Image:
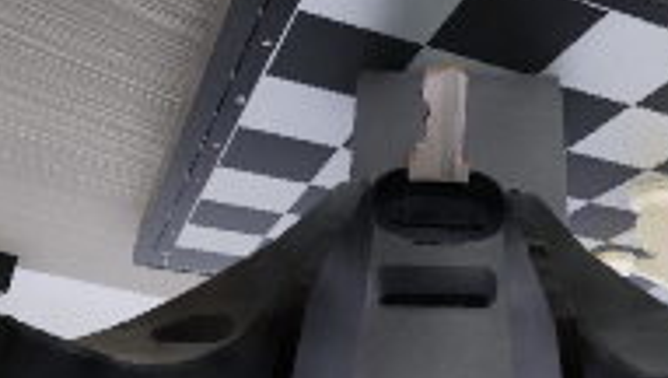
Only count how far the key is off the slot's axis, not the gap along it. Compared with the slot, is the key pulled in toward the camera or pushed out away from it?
Pushed out
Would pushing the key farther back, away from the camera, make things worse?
Yes
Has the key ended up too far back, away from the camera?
Yes
